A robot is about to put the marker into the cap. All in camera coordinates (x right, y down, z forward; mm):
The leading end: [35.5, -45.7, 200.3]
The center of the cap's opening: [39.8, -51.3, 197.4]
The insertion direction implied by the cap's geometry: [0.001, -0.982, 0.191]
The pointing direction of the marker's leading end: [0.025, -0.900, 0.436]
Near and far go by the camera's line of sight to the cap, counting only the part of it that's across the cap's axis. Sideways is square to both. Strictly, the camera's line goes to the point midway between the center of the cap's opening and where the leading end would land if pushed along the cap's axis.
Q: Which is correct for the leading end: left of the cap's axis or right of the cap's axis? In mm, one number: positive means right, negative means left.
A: -5
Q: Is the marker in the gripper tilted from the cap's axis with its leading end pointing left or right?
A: Left
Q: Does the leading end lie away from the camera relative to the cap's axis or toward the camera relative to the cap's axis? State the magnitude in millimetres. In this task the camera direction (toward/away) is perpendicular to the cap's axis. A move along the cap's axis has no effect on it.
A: Away, 3 mm
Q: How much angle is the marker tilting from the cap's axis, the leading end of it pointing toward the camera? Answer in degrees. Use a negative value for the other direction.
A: -15
